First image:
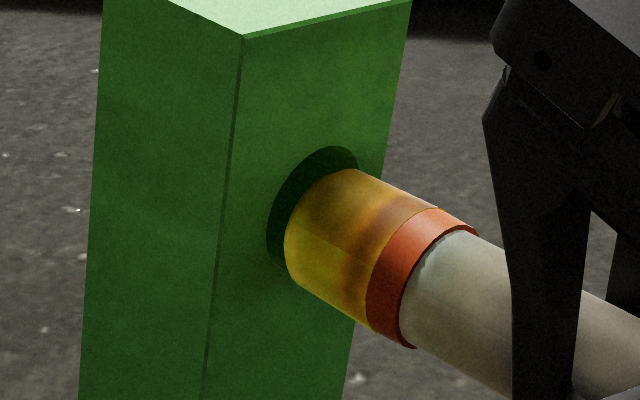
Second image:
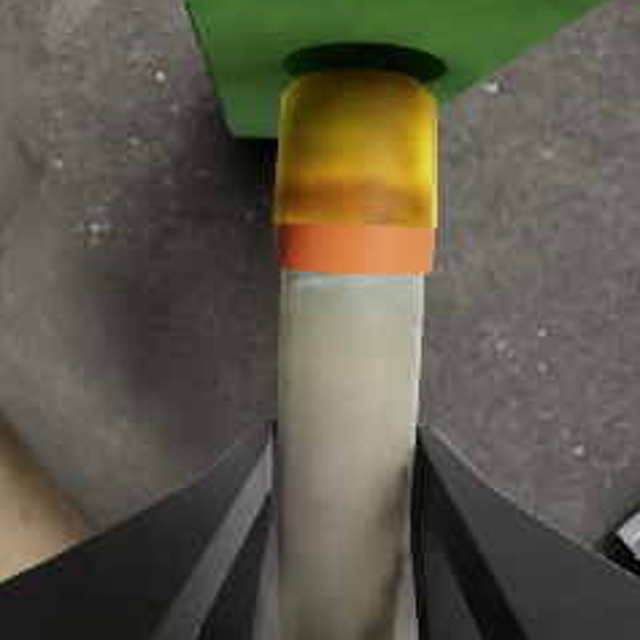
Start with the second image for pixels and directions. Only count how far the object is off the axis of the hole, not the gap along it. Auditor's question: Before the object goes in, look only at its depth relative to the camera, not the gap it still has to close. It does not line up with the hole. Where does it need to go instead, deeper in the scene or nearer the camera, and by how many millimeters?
Nearer the camera, 1.9 mm
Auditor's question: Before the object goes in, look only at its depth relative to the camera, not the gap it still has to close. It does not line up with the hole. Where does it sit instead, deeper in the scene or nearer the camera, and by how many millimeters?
Deeper in the scene, 1.9 mm
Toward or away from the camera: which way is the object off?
Away from the camera
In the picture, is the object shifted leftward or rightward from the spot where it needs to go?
It's shifted leftward.
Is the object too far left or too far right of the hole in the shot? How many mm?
Left, 0.8 mm
